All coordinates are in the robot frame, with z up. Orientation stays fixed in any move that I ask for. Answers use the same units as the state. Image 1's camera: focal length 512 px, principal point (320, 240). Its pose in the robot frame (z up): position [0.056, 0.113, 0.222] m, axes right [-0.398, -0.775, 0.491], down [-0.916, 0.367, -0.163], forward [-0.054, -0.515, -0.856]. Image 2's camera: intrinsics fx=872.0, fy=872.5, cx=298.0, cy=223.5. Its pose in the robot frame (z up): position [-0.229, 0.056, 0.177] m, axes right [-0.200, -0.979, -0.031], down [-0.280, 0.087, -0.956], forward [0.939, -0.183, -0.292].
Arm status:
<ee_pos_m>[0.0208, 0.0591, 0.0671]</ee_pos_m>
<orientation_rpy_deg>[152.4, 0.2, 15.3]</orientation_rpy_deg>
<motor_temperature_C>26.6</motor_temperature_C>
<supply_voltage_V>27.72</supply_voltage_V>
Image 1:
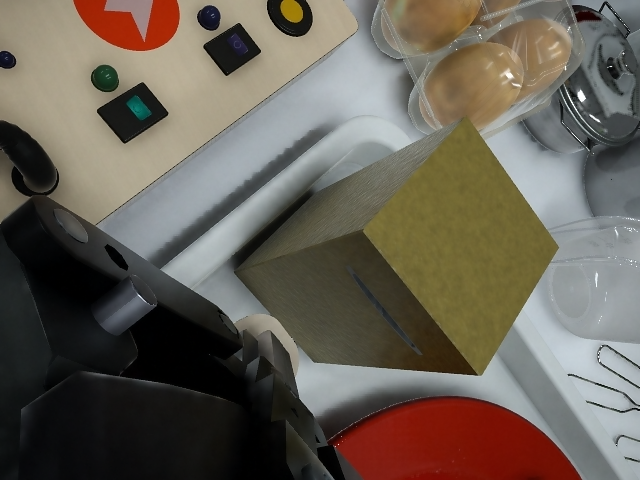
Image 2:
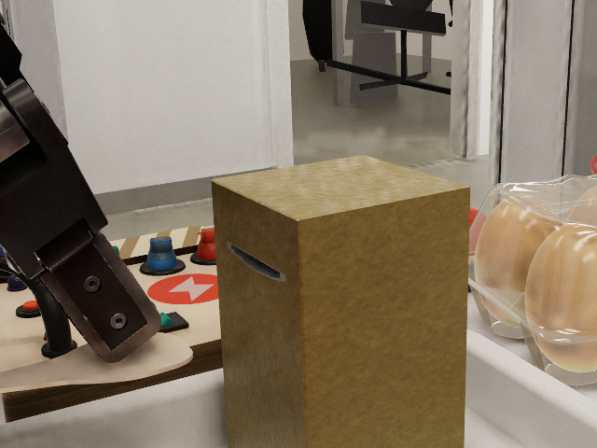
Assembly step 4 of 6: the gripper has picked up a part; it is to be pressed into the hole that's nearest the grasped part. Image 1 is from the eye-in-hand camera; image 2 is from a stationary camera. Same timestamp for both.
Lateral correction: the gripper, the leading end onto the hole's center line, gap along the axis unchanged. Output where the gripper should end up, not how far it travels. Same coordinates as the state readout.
[0.0105, 0.0557, 0.0939]
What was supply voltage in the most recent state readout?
27.72 V
